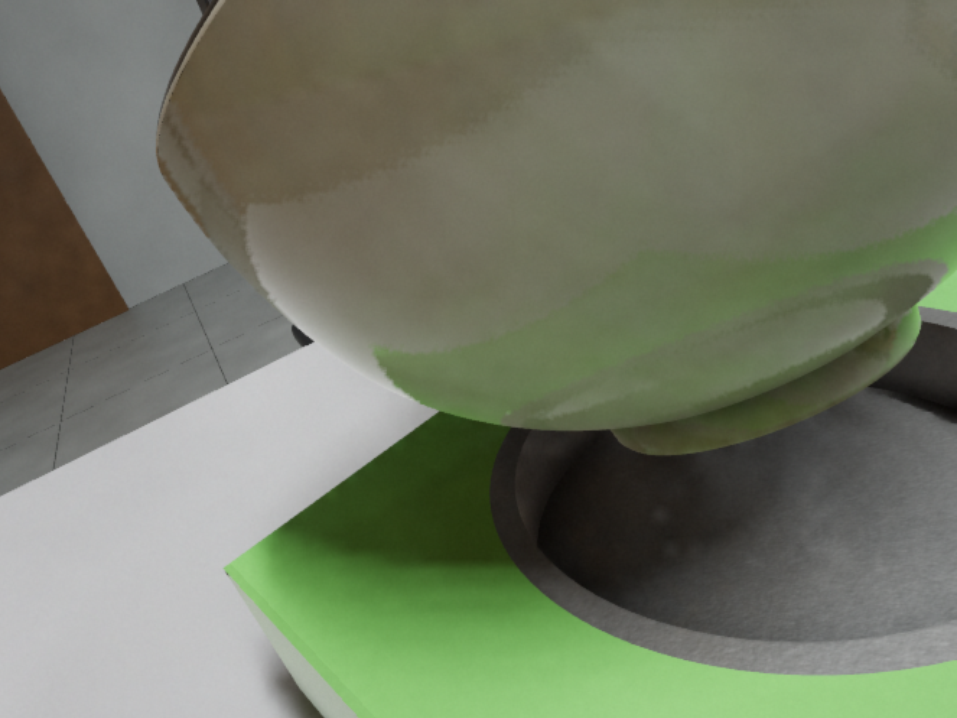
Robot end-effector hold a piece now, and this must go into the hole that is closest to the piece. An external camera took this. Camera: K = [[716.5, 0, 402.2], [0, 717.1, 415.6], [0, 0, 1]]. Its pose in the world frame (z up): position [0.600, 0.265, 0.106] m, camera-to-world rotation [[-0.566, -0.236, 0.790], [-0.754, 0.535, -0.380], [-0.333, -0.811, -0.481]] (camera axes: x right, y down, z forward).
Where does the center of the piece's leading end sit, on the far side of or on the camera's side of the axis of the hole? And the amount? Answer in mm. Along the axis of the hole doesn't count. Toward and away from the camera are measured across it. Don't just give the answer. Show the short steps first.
Leading end at [755, 382], hole at [761, 436]
Gap along the axis ≈ 9.7 mm
Pushed straight in, it lands at [761, 436]
Its miss has a component of 0.4 px away from the camera
Scale that way ≈ 4.04 px/mm
Offset = 0.4 / 4.04 = 0.1 mm
Final answer: far side, 0.1 mm

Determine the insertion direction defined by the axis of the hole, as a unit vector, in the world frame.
[0.00, 0.00, -1.00]

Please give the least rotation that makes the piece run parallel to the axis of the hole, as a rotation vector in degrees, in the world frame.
[-2, -21, 0]

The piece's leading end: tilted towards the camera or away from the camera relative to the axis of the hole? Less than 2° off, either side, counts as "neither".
towards

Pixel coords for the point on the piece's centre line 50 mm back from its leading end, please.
[596, 54]

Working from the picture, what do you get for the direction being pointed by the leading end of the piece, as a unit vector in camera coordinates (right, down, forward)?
[0.49, 0.86, 0.15]

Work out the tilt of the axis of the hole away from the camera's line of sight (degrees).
53°

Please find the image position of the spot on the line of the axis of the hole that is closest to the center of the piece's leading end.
[754, 382]
